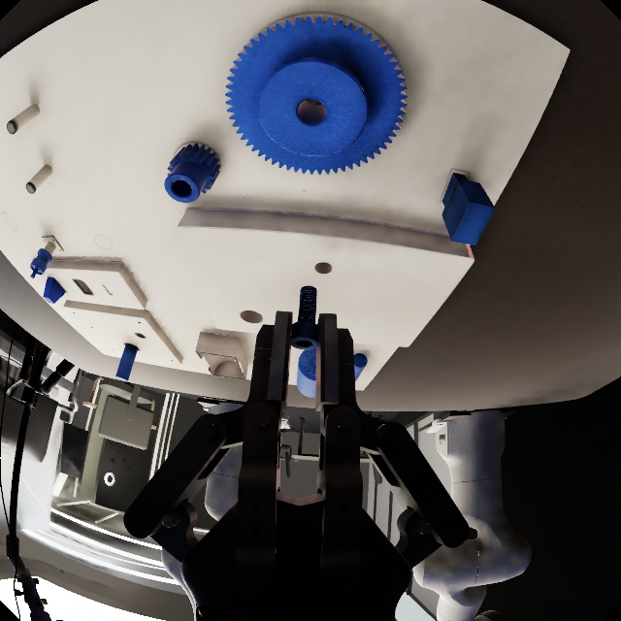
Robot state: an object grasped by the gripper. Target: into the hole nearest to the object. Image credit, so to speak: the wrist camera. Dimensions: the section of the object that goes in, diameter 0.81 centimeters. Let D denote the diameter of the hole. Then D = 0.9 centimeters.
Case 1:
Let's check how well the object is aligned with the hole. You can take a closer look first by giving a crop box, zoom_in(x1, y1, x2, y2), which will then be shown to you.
zoom_in(250, 230, 380, 360)
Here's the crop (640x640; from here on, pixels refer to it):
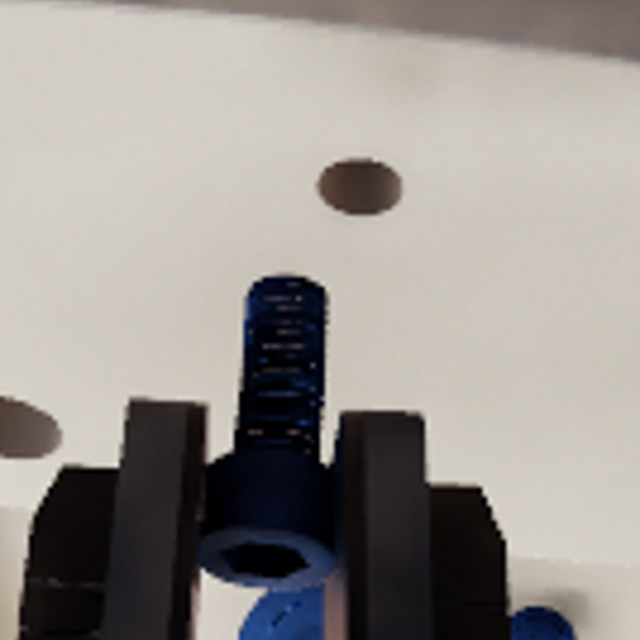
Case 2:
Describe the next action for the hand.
Move the object 6 mm right and 4 mm farther from the camera. Then push it straight in.
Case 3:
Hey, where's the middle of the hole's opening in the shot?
[360, 188]
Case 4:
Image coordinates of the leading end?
[287, 294]
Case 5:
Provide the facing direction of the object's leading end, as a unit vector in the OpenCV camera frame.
[0.06, -0.84, 0.53]
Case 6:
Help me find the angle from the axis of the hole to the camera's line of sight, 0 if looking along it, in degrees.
50
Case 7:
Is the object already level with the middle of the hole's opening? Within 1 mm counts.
No
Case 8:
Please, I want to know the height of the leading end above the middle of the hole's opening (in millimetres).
18
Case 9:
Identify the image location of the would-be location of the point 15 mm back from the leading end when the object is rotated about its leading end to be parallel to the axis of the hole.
[273, 430]
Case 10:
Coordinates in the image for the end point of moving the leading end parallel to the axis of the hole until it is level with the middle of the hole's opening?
[301, 155]
